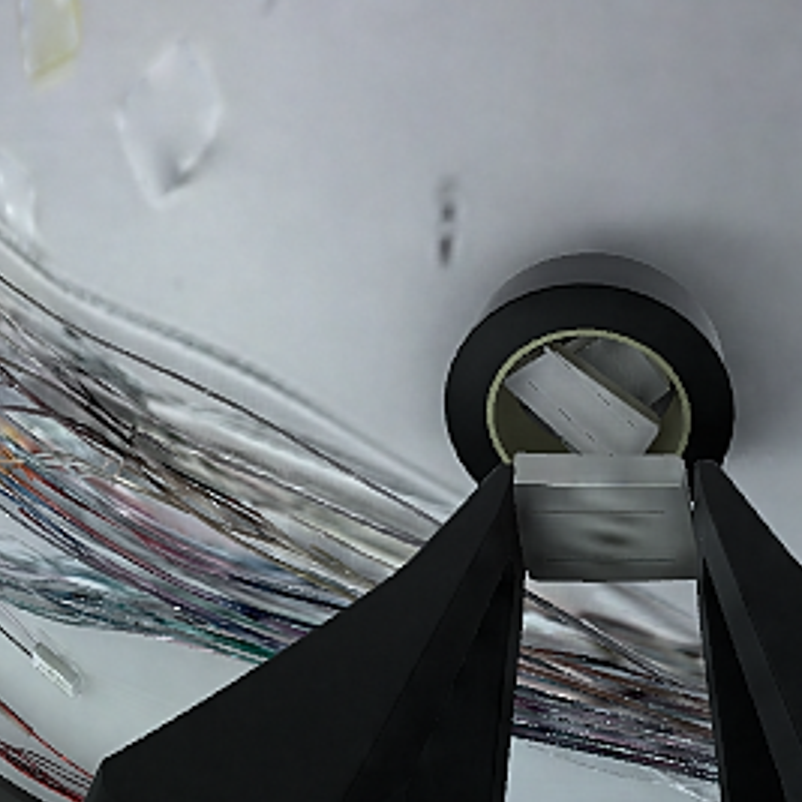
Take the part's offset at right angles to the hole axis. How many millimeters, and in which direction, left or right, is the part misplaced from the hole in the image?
5 mm, right
